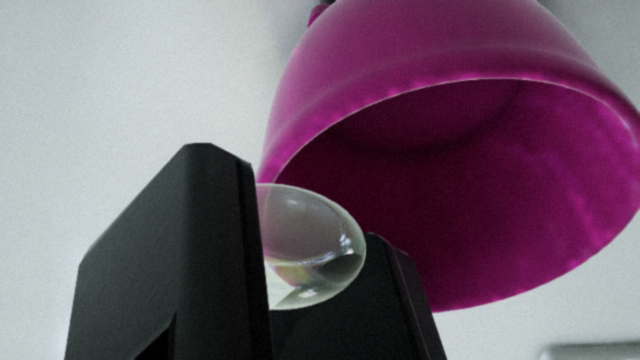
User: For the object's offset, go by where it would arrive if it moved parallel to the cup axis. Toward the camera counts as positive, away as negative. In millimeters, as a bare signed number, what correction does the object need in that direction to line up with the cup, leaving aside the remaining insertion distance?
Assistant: -26

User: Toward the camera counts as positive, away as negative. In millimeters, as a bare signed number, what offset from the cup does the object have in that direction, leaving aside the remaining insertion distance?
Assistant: 26

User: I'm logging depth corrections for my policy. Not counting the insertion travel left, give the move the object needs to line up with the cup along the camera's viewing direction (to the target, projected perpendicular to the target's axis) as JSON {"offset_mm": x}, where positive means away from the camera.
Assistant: {"offset_mm": 26}

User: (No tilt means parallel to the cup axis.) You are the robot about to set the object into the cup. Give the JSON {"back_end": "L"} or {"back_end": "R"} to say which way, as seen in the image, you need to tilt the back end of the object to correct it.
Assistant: {"back_end": "R"}

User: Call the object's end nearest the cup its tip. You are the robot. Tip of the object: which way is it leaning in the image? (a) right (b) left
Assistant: a

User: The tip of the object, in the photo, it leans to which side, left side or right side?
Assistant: right

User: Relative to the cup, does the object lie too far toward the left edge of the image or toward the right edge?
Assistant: It lies too far toward the left edge.

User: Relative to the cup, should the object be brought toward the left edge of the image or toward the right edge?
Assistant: It should be brought toward the right edge.
